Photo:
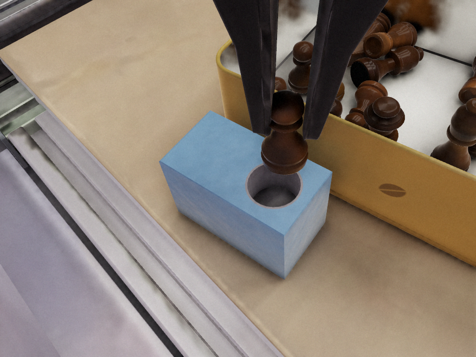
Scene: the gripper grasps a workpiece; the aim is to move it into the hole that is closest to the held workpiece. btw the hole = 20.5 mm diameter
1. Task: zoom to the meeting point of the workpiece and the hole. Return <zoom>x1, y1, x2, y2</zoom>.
<zoom>190, 70, 390, 270</zoom>
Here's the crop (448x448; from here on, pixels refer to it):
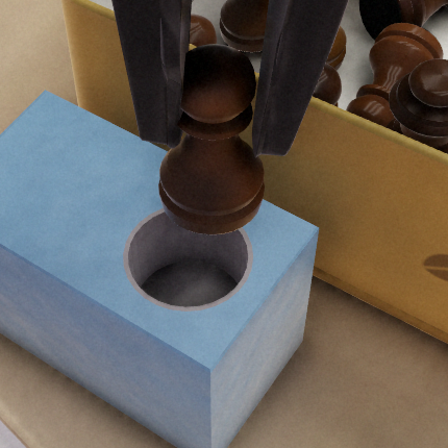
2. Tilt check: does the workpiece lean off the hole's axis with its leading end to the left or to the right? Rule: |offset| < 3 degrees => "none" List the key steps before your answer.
Leading end at (210,200)
20 mm back along its center line: (213,102)
If it were straight, that would be at (210,114)
The difference has a component of 3.1 px to the right
At about 7.15 px/mm, that's 3.1 / 7.15 = 0.4 mm
Its rear end leans asin(0.4 / 20) = 1° that way, so its leading end points to the left
Final answer: none
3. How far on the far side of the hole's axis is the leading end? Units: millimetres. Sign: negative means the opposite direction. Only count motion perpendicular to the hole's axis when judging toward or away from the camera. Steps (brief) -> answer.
Leading end at (210,200), hole at (187,255)
Gap along the axis ≈ 17.5 mm
Pushed straight in, it lands at (211,262)
Its miss has a component of 7.6 px nearer to the camera
Scale that way ≈ 4.84 px/mm
Offset = 7.6 / 4.84 = 1.6 mm
Final answer: -1.6
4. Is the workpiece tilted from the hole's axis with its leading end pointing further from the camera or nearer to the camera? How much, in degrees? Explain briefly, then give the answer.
If it were straight, the workpiece would be seen about 37° from end-on
It's seen about 44° from end-on
Its rear end leans 44 - 37 = 7° further from the camera, so its leading end points nearer to the camera
Final answer: nearer, 7 degrees
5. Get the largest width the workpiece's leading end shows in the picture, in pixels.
101 px
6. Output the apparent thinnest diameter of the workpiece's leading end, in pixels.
72 px
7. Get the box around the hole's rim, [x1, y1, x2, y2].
[128, 207, 247, 306]
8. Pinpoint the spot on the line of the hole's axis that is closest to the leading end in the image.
(185,193)
